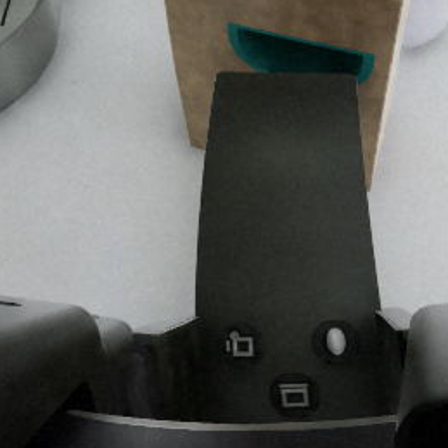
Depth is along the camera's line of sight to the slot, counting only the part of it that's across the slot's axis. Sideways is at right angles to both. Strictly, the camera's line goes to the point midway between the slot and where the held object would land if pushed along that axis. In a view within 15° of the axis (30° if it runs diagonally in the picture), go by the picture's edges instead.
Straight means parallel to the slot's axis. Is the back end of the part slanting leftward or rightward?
It slants rightward.
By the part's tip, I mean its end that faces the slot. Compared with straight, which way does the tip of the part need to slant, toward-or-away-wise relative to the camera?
Away from the camera
